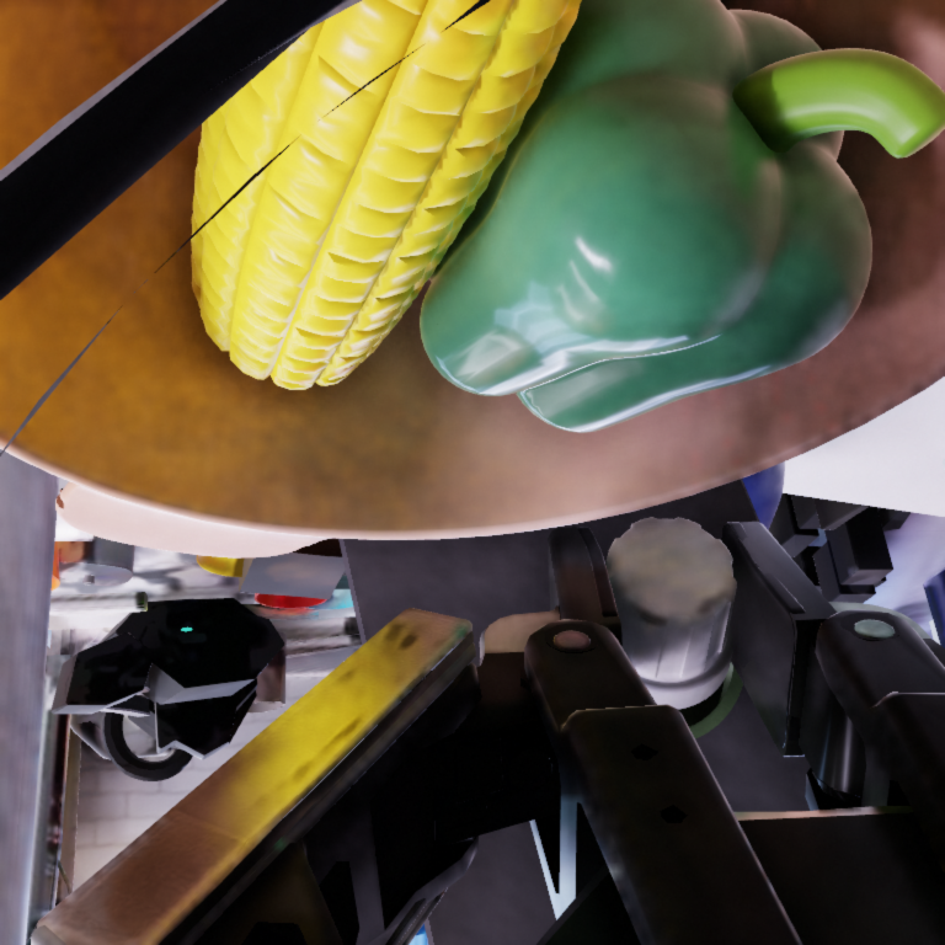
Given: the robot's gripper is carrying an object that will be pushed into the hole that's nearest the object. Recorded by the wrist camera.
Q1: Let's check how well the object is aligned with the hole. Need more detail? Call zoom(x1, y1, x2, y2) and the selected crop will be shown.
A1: zoom(490, 490, 770, 770)
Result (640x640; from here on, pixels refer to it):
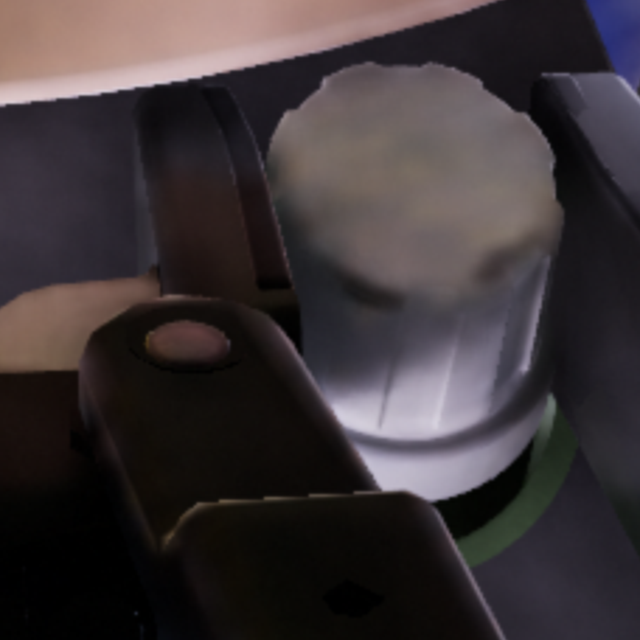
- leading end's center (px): [381, 350]
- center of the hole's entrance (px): [375, 368]
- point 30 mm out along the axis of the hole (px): [399, 271]
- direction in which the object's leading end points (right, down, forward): [0.05, 0.61, 0.79]
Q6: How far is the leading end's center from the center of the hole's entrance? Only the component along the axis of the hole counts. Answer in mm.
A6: Unclear from nearly end-on: about 0 to 11 mm. A look from the side would settle it.
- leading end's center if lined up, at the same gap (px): [379, 350]
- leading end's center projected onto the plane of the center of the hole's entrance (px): [377, 368]
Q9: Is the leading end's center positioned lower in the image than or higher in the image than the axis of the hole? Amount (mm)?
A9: 0 mm
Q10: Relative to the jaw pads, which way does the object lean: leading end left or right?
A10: right
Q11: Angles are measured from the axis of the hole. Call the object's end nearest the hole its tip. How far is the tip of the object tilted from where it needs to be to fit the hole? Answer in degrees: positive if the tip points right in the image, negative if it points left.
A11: -4°
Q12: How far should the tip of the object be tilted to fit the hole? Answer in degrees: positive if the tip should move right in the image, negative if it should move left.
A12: +4°
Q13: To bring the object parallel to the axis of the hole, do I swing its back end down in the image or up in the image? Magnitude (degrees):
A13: 15° down
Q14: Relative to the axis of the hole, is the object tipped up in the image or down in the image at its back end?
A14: up
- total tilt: 16°
